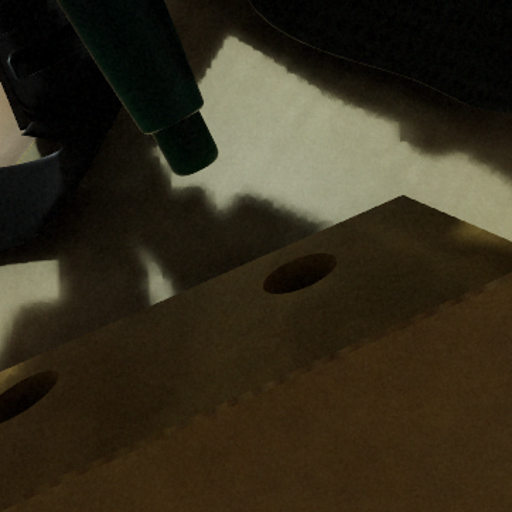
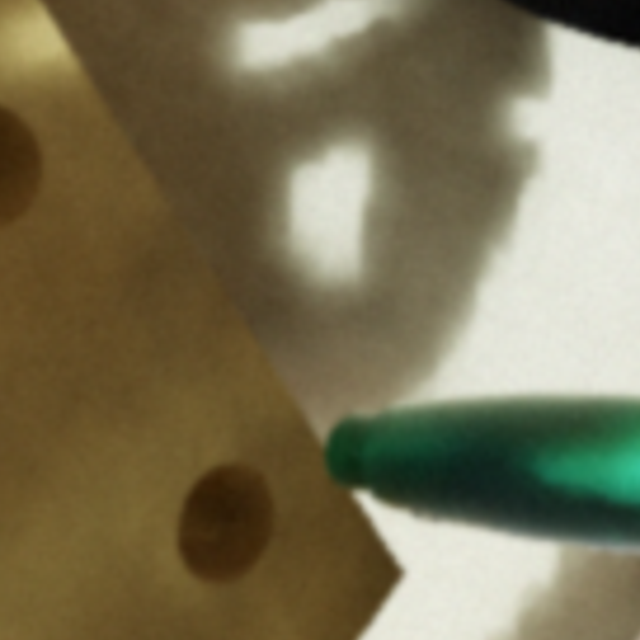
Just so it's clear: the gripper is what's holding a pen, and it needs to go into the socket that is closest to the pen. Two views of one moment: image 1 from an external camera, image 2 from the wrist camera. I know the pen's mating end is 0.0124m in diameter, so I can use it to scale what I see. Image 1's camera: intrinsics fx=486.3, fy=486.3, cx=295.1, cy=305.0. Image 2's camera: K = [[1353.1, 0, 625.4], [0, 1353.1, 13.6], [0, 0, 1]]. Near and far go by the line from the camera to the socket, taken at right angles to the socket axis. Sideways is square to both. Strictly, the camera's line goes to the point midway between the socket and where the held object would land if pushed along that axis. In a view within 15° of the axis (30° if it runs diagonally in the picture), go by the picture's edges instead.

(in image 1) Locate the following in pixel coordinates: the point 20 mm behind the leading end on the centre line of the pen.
(130, 34)

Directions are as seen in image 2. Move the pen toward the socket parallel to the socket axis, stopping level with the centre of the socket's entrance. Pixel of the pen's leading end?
(220, 439)

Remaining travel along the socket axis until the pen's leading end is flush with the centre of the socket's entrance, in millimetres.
21.3 mm

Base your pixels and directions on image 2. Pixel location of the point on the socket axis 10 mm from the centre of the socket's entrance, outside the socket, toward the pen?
(285, 531)

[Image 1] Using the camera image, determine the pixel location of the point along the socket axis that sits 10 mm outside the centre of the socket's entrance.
(277, 218)

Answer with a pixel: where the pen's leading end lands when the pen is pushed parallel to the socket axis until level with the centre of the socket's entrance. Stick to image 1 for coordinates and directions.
(251, 282)

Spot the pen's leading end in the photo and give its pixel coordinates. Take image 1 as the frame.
(199, 168)

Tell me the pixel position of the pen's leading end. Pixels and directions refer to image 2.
(348, 450)

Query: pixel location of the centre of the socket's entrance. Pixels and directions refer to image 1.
(299, 272)

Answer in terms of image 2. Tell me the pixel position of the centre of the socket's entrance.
(227, 523)

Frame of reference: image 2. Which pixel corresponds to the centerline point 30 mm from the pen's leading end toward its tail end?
(558, 466)

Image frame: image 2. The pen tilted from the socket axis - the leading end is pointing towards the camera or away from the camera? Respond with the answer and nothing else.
away

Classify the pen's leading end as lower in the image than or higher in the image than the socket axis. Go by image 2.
higher

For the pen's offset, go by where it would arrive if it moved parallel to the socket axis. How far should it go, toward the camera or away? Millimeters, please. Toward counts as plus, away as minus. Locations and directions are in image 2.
-3.3 mm
